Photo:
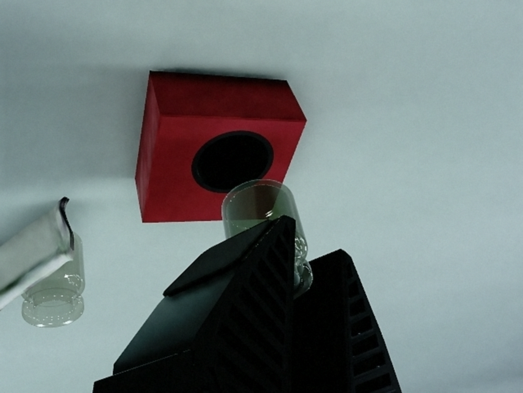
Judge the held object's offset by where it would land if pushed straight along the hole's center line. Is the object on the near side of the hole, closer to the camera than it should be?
No
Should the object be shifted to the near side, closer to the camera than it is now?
Yes
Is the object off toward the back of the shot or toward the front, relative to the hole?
Toward the back
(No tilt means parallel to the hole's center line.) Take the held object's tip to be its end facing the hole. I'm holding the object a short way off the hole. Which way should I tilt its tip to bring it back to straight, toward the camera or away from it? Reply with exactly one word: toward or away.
toward
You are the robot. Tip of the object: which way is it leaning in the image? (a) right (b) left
a
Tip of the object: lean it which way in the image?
Left
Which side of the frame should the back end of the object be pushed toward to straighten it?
Right
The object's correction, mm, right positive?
-2.8 mm
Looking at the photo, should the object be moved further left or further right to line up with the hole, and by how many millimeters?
Further left, 2.8 mm
